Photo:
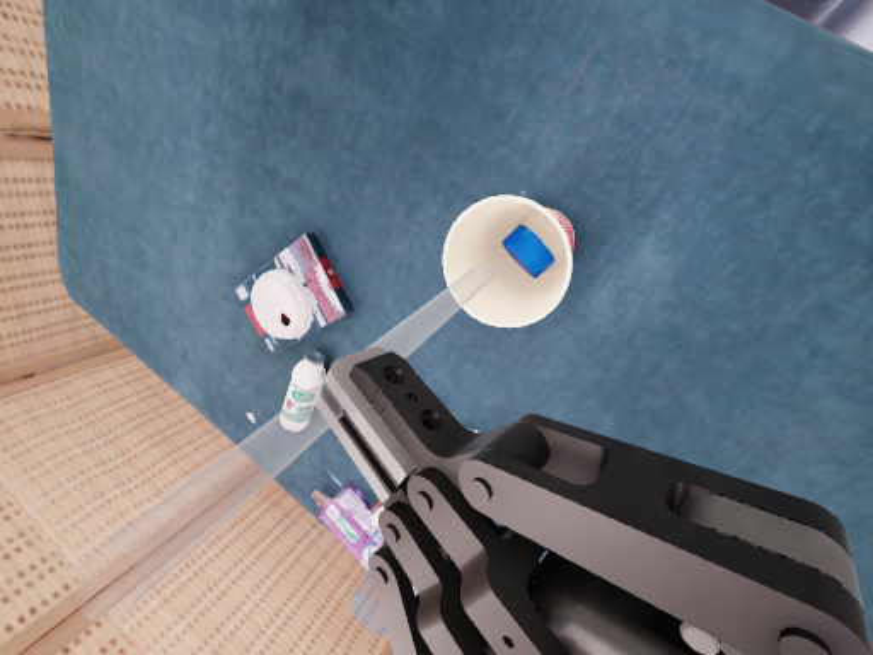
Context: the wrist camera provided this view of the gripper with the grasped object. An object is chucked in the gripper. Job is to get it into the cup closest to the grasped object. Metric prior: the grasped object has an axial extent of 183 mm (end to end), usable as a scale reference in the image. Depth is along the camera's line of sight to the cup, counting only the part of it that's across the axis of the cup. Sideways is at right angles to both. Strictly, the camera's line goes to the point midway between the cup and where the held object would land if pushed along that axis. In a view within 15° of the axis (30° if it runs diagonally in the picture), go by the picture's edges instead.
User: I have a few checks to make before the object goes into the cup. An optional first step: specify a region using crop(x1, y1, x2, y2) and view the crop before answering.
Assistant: crop(420, 160, 640, 380)
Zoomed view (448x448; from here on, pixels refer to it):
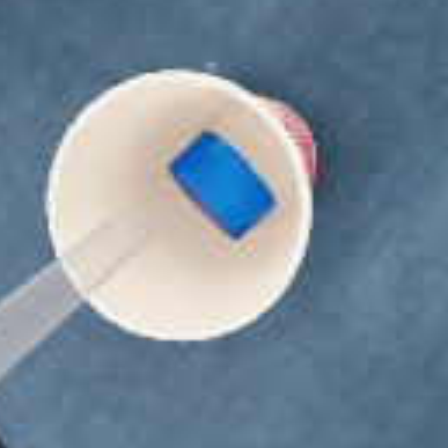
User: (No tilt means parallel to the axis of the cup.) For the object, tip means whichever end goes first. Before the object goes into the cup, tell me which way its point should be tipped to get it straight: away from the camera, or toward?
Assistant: Away
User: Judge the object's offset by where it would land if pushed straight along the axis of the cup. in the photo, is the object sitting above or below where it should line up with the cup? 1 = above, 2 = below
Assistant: 1
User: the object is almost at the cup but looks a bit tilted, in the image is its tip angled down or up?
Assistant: its tip is angled up.
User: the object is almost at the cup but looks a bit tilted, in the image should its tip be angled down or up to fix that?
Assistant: its tip should be angled down.
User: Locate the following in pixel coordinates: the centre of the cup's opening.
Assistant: (168, 213)
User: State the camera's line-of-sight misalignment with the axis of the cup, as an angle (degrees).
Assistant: 19
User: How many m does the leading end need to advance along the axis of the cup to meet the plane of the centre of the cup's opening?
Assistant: Can't tell exactly from this far: about 0.021 to 0.046 m. A closer look would help.
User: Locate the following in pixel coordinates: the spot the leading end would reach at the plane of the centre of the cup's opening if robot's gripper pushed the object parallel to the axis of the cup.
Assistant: (164, 210)
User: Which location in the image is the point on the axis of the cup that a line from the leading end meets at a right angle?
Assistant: (136, 233)
